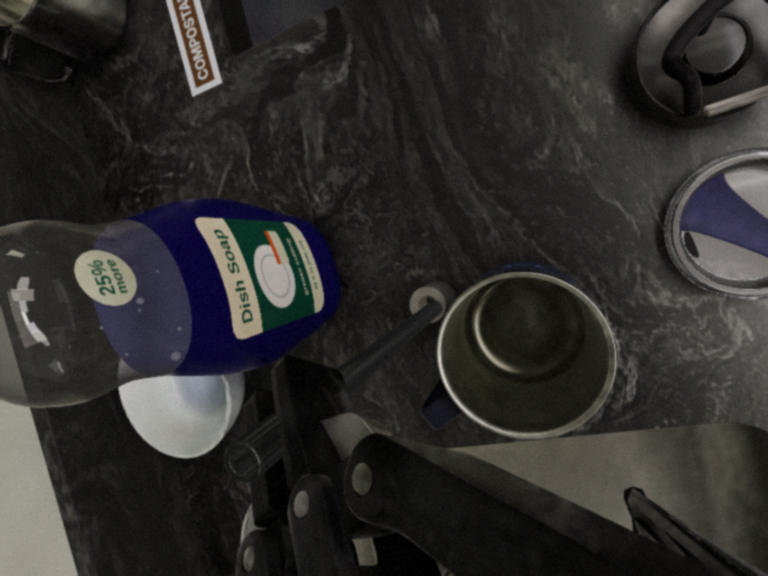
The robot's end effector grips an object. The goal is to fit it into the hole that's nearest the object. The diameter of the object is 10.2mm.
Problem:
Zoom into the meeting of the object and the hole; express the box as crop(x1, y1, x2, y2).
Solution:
crop(370, 280, 470, 380)
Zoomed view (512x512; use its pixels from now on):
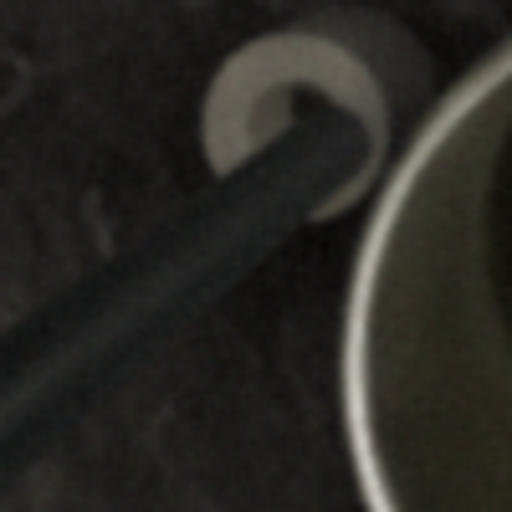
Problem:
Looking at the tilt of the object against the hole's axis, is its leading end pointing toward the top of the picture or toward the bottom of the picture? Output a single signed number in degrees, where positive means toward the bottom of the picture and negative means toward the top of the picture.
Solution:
-1
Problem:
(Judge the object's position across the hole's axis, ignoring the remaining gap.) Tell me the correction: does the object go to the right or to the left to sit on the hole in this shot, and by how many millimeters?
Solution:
To the left, 5.9 millimeters
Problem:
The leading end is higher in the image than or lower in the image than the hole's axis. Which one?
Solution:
Lower
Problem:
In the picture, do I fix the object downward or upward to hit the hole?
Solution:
Fix it upward in the picture.
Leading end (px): (333, 143)
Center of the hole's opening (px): (294, 128)
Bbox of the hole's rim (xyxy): [246, 80, 342, 176]
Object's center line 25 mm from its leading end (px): (291, 177)
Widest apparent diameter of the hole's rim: 99 px
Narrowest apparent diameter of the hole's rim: 94 px
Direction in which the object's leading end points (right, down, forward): [0.32, -0.13, 0.94]
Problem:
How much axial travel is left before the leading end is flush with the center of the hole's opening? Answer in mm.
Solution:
Unclear from this far: about 0 to 29 mm. A closer look would help.
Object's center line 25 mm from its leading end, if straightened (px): (293, 175)
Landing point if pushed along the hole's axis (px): (336, 141)
